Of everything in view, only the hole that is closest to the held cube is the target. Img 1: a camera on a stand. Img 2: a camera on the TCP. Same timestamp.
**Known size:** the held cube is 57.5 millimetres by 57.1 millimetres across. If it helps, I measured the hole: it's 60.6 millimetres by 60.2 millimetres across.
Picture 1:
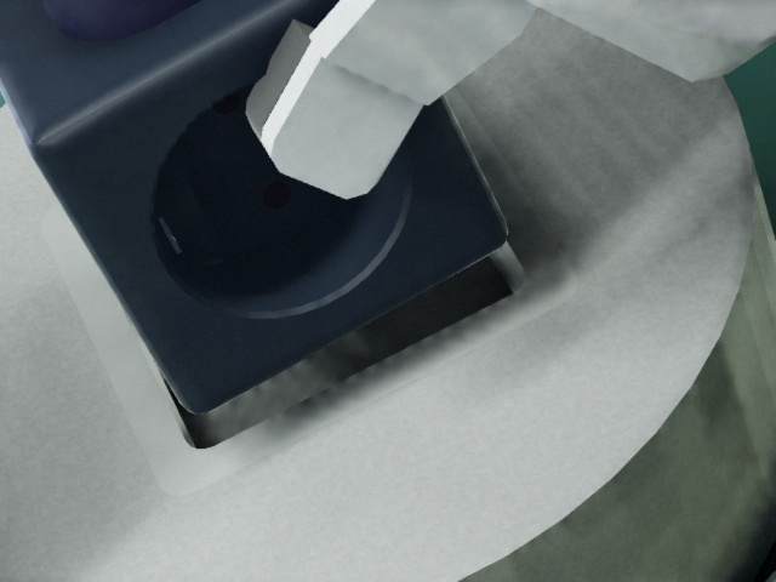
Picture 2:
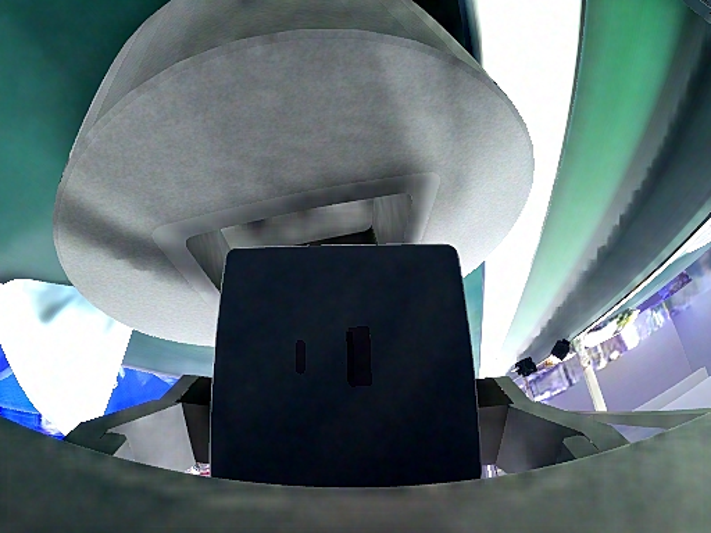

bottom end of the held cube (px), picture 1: (307, 255)
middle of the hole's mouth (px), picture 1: (299, 250)
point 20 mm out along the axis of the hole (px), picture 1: (262, 170)
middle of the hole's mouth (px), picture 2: (308, 269)
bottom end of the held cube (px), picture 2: (343, 284)
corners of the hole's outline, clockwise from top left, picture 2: (179, 238), (415, 190), (390, 289), (242, 321)
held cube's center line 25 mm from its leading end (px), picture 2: (344, 365)
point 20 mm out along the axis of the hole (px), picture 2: (321, 329)
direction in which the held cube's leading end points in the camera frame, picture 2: [-0.03, -0.90, 0.43]
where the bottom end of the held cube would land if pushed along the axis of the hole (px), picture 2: (337, 263)
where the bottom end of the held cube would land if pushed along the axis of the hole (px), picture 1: (321, 285)

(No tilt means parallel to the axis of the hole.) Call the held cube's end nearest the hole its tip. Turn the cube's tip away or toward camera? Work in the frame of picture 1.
away

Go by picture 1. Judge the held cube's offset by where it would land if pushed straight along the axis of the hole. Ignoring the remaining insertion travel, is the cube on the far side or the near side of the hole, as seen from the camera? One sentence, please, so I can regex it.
It is on the near side.

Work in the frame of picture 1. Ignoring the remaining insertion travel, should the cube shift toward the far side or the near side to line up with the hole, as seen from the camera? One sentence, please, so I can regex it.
It should shift toward the far side.

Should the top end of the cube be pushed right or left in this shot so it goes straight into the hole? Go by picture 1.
Right.

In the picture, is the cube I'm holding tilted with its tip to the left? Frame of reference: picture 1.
No

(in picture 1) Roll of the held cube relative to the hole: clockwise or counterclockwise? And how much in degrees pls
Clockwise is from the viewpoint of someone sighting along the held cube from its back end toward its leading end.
1° counterclockwise

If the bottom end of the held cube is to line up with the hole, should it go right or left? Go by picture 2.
left

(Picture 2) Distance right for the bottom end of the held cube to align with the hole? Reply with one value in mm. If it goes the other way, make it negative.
-9

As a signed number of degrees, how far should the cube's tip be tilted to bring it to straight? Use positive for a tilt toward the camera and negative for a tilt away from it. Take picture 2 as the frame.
-2°

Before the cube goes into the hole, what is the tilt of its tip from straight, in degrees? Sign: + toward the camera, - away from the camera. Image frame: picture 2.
+2°
